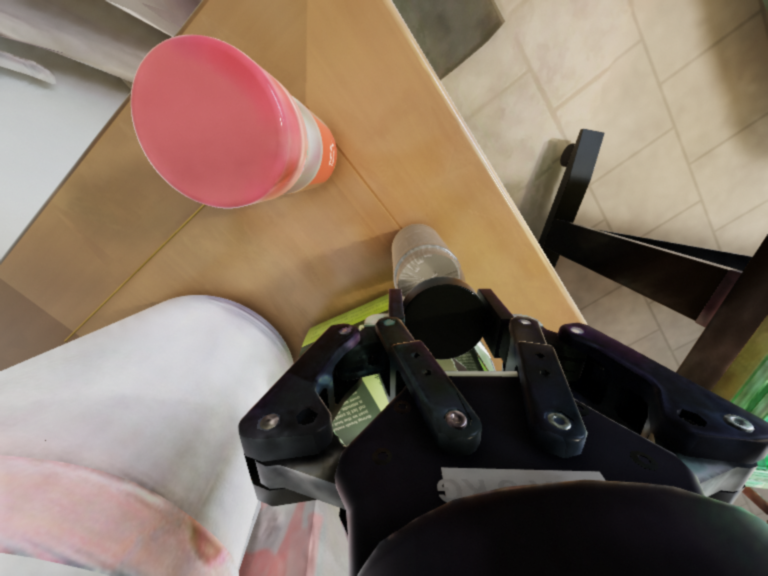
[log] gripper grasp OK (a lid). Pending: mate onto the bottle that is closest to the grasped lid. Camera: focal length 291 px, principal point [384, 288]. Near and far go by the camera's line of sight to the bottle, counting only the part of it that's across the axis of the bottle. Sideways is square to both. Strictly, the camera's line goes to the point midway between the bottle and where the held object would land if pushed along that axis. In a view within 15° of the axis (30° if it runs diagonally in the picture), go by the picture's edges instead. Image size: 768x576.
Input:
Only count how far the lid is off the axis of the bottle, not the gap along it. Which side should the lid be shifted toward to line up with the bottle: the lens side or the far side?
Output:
the lens side
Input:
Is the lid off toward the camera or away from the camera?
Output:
away from the camera
